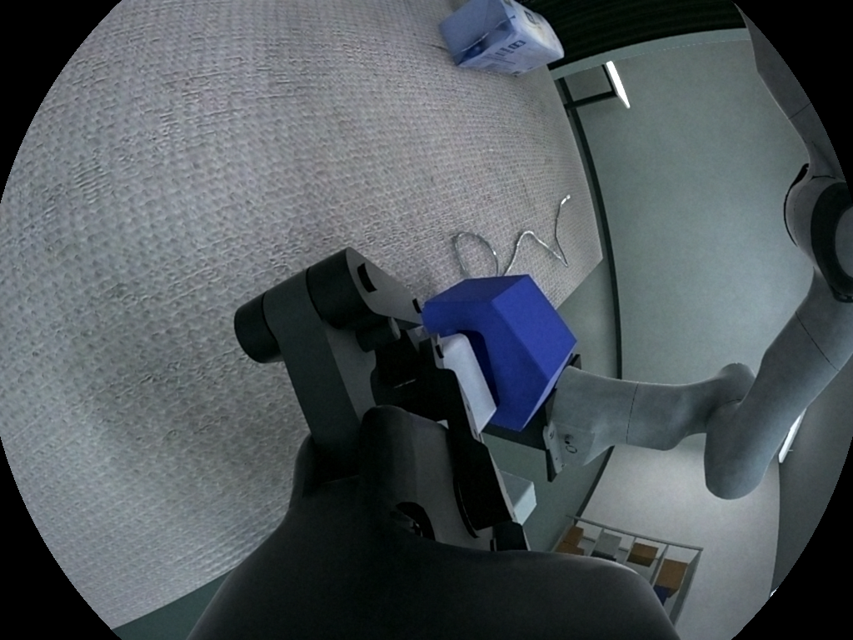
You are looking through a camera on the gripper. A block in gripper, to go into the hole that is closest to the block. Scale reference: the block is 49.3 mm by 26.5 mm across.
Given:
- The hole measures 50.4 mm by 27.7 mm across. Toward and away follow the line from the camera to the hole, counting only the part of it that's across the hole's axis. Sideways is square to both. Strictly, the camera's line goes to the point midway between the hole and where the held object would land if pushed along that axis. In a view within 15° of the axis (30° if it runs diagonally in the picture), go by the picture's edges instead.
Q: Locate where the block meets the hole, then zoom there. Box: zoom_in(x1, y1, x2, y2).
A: zoom_in(370, 290, 530, 450)
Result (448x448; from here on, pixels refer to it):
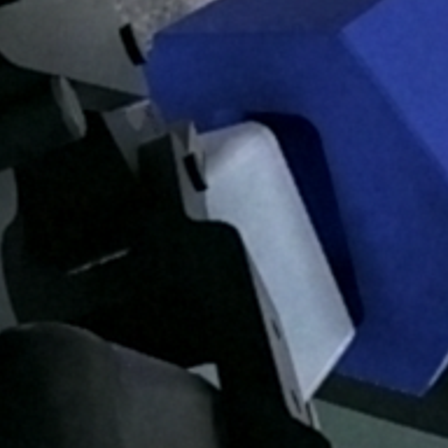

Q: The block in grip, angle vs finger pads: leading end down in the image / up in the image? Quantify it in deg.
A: Hard to tell from this view: probably between 26° up and 16° down. A closer look or another angle would help.

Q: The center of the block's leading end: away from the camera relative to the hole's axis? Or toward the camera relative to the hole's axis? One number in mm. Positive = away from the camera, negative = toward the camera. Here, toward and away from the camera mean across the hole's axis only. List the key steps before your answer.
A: Leading end at (260, 245), hole at (289, 221)
Gap along the axis ≈ 11.4 mm
Pushed straight in, it lands at (294, 214)
Its miss has a component of 7.9 px toward the camera
Scale that way ≈ 3.05 px/mm
Offset = 7.9 / 3.05 = 2.6 mm
So: -2.6

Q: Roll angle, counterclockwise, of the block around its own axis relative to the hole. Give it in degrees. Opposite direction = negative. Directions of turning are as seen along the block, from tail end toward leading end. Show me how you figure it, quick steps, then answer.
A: Across its leading end, its midline runs from (210, 131) to (304, 347)
Matched to the hole, that would run from (231, 129) to (284, 346)
So it's rolled about 11° counterclockwise
So: 11

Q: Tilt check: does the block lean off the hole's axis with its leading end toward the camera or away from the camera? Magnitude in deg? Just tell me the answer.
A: away, 10°

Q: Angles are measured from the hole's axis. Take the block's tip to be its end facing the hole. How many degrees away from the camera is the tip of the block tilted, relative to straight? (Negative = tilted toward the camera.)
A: 10°

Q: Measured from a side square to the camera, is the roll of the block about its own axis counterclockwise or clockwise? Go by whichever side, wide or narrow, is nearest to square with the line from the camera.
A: clockwise
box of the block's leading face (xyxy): [160, 117, 360, 350]
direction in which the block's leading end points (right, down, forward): [0.57, -0.36, 0.74]
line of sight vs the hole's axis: 52°
